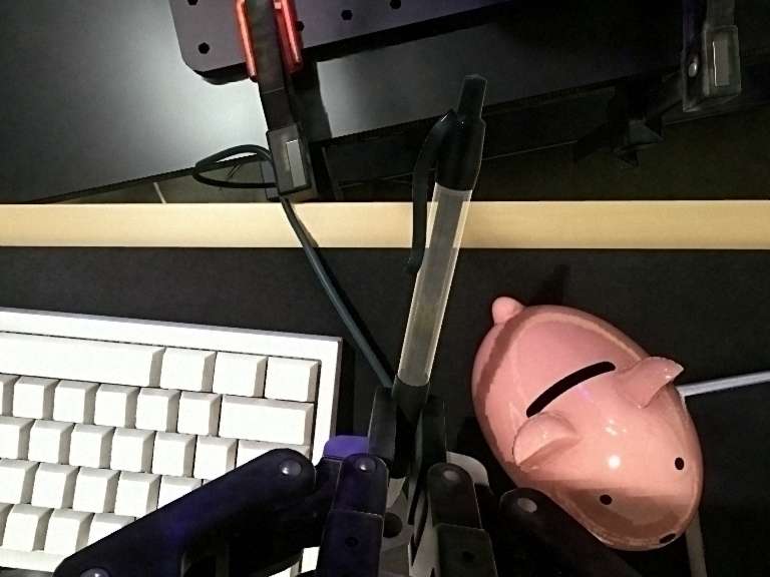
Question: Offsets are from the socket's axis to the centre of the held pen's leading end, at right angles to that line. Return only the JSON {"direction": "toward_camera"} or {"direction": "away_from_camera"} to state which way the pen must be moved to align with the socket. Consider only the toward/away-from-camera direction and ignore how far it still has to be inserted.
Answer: {"direction": "away_from_camera"}
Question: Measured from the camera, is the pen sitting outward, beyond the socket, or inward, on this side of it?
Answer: Inward
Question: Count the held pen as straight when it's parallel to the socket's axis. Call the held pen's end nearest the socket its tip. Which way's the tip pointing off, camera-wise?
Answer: Toward the camera.
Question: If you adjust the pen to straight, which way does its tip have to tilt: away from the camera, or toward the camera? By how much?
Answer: Away from the camera, 8 degrees
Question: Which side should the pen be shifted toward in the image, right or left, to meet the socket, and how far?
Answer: Right, 1.2 mm
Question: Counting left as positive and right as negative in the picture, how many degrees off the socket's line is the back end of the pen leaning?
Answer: -5°
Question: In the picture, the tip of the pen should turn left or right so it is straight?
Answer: right
